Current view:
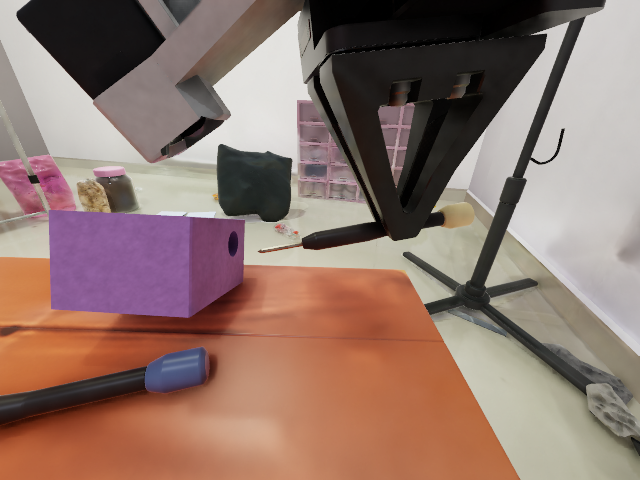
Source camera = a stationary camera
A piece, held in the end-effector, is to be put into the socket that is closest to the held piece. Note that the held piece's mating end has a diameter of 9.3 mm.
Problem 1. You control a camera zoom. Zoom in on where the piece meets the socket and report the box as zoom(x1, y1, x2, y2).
zoom(190, 160, 330, 300)
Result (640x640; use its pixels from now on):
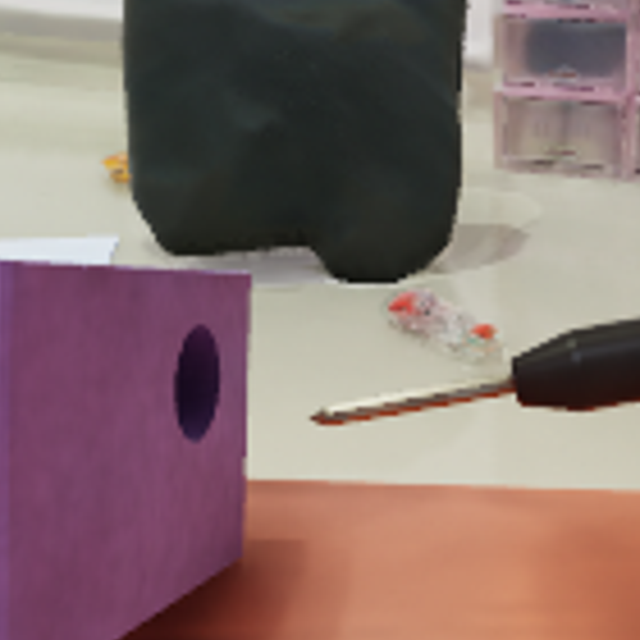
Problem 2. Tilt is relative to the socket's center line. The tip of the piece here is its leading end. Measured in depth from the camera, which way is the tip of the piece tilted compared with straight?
Toward the camera
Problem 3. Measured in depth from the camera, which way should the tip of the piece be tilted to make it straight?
Away from the camera
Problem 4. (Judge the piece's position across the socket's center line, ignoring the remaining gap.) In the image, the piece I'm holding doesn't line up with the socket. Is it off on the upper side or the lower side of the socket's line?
lower
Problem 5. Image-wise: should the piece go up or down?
Up
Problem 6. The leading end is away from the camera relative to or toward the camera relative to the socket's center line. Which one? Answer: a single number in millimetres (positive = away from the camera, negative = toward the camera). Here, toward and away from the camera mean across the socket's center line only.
-6.0
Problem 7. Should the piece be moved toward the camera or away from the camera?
away from the camera
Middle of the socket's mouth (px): [198, 383]
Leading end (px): [306, 420]
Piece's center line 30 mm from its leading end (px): [583, 369]
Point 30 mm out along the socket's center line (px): [465, 397]
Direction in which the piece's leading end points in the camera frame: [-0.98, 0.18, -0.10]
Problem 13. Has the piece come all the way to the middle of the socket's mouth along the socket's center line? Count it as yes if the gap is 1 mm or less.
No
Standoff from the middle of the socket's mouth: 14.1 mm
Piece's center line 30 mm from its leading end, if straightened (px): [588, 435]
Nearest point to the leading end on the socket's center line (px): [323, 389]
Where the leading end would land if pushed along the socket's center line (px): [174, 413]
